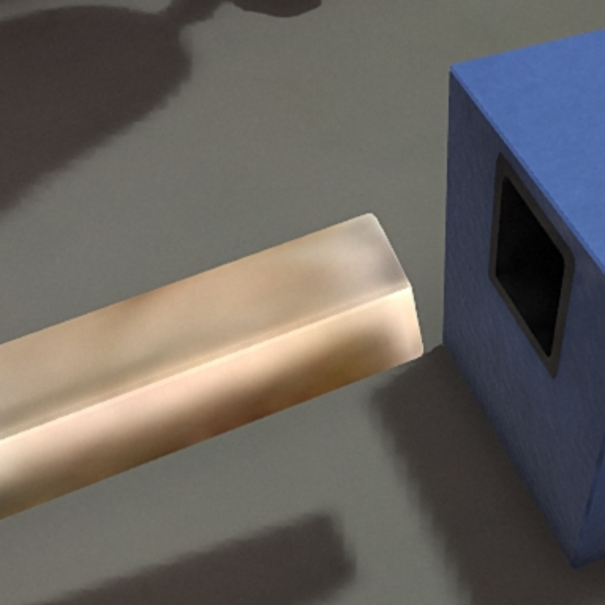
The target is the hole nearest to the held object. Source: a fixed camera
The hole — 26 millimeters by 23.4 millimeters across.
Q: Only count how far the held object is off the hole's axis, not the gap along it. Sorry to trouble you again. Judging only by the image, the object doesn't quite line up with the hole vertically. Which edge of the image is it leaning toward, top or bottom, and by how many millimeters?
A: Top, 3.6 mm
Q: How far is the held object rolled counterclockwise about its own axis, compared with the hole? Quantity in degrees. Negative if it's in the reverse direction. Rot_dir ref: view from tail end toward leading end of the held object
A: -3.1
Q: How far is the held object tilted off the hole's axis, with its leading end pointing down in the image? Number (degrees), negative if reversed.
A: -4.3
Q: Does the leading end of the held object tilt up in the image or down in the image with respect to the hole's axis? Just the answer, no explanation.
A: up
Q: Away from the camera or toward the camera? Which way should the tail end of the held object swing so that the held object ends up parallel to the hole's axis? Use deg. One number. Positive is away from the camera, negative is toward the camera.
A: -6.9
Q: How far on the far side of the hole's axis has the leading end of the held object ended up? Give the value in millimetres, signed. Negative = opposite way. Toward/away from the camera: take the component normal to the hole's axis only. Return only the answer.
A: -4.9
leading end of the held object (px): [400, 283]
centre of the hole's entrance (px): [527, 267]
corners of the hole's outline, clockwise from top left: [503, 171], [566, 257], [550, 360], [494, 276]
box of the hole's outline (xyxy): [494, 171, 566, 360]
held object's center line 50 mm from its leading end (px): [109, 394]
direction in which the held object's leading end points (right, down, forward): [0.92, -0.37, 0.15]
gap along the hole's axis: 24.5 mm
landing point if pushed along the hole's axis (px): [531, 245]
